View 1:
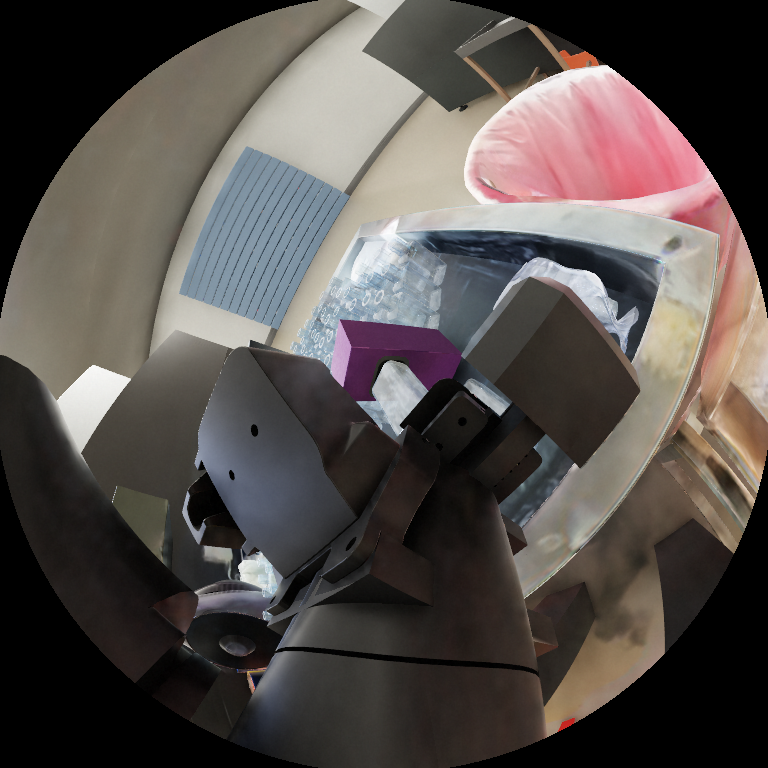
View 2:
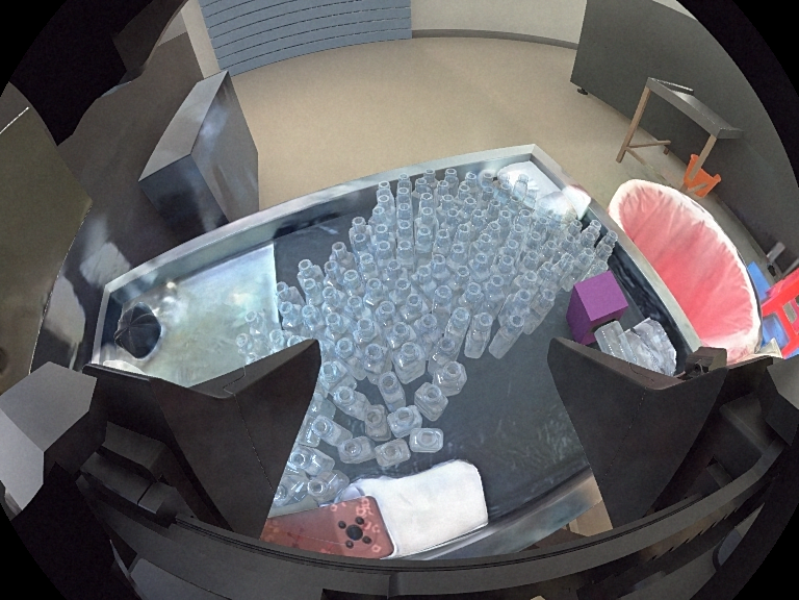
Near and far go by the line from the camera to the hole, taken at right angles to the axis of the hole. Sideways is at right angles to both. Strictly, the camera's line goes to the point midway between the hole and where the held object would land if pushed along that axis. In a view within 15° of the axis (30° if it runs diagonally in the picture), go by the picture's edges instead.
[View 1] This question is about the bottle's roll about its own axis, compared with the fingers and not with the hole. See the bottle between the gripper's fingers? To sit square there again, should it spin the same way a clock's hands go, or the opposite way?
It should spin the same way as a clock's hands, by 14°.
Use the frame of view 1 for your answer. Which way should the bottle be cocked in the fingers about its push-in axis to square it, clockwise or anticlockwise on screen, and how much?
clockwise, 14°
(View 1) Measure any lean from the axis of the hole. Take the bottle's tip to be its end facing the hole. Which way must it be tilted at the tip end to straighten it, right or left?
right
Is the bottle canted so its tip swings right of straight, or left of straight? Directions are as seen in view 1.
Left
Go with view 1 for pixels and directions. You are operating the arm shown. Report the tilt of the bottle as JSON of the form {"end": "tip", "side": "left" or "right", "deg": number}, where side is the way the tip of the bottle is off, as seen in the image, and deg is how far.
{"end": "tip", "side": "left", "deg": 4}
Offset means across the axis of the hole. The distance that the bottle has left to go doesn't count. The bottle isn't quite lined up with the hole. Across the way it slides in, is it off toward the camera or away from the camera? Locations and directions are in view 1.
toward
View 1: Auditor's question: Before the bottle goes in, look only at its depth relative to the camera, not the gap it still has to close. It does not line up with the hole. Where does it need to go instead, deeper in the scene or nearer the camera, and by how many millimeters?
Deeper in the scene, 2.7 mm
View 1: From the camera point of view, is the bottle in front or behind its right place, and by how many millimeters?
In front, 2.7 mm
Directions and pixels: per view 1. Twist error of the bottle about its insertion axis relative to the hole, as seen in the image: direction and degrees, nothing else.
clockwise 13°
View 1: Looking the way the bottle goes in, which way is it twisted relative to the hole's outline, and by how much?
Clockwise, 13°
